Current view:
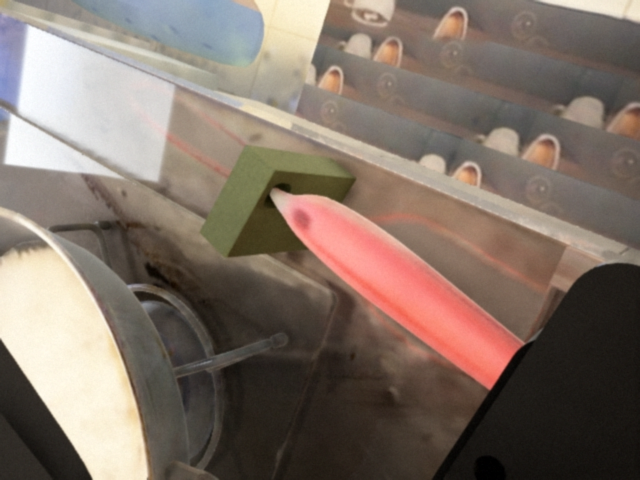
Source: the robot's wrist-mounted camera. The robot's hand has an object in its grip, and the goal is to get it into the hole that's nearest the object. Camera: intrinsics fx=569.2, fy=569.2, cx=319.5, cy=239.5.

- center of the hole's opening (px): (277, 195)
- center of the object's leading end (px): (273, 192)
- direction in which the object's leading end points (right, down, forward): [-0.67, -0.52, 0.54]
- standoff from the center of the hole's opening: 1.2 mm
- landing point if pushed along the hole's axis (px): (272, 190)
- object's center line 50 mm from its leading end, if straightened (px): (357, 266)
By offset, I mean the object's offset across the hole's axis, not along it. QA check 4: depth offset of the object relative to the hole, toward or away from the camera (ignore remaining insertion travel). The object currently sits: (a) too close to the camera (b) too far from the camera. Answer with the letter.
a
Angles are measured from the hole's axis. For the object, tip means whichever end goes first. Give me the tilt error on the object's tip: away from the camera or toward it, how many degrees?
Away from the camera, 8.6°
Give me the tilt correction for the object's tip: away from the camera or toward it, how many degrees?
Toward the camera, 8.6°
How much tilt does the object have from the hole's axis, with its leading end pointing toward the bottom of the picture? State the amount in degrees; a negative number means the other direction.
3.3
